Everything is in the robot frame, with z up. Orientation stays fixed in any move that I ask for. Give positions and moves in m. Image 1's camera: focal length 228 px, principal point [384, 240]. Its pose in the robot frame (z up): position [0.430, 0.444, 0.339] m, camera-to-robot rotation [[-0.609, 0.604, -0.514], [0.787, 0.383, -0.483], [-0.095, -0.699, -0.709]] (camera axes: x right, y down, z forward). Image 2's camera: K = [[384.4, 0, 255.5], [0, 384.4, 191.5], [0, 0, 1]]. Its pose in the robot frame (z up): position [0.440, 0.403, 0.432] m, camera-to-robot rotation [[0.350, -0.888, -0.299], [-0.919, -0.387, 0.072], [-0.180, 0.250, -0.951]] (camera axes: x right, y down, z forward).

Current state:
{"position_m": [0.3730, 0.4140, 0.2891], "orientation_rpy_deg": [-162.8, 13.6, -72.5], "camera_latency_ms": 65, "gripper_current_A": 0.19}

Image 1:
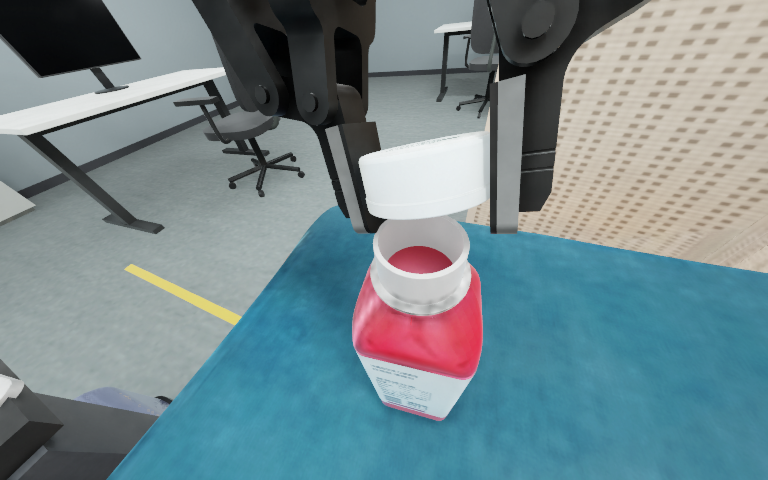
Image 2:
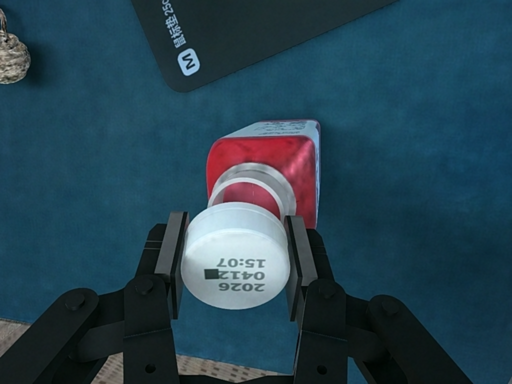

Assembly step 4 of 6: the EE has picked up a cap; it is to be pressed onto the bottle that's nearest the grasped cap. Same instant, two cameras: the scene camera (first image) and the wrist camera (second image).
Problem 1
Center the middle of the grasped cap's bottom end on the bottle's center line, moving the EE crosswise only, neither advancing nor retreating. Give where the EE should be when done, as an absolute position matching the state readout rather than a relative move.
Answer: [0.3798, 0.4156, 0.2891]
